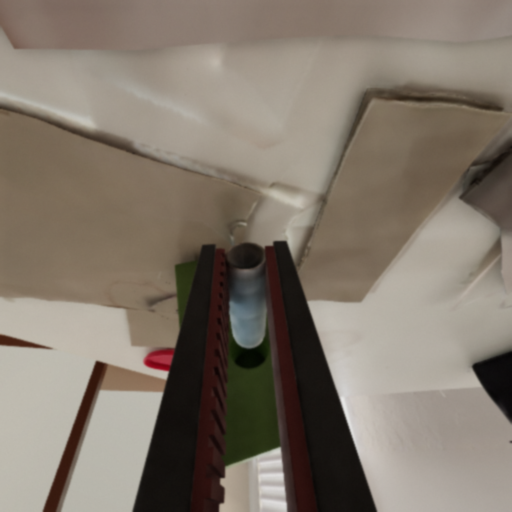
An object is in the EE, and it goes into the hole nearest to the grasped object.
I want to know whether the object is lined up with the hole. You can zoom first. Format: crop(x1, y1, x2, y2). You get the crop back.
crop(150, 220, 320, 390)
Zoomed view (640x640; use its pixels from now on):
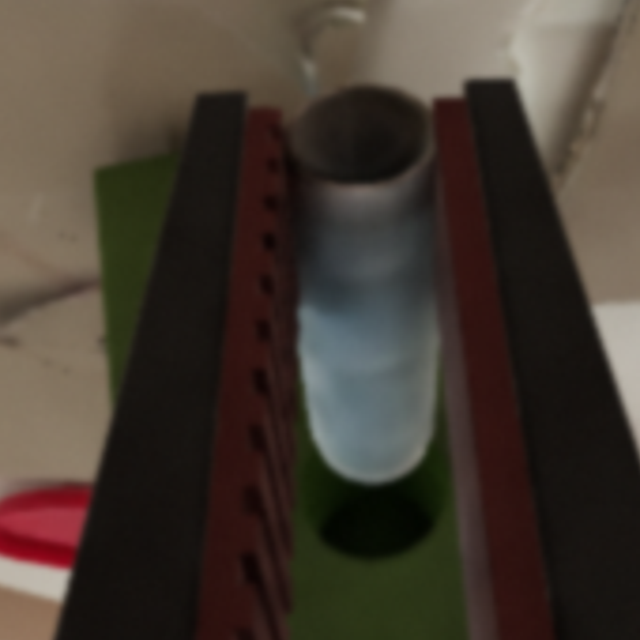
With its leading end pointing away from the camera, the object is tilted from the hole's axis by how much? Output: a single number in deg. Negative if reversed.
-6
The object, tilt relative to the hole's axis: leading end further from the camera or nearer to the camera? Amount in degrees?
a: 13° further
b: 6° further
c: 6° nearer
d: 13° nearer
c
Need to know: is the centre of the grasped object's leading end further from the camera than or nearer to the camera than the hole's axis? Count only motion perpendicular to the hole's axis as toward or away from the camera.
nearer
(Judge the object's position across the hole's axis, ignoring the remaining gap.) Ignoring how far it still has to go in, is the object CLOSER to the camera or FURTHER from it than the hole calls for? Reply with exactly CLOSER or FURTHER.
CLOSER
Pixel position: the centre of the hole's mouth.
(374, 484)
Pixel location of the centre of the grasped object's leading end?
(373, 435)
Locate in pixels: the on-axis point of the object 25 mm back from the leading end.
(369, 319)
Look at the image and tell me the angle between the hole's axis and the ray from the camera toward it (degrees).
20
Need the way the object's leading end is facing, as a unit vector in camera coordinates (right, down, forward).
[0.00, 0.73, 0.68]
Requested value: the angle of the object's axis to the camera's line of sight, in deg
29
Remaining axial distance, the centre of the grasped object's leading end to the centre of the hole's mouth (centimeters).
2.16 cm
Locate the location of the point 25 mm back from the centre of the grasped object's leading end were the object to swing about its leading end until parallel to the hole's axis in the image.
(369, 340)
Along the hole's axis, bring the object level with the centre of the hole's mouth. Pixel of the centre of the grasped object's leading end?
(376, 495)
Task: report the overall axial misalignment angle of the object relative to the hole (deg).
6
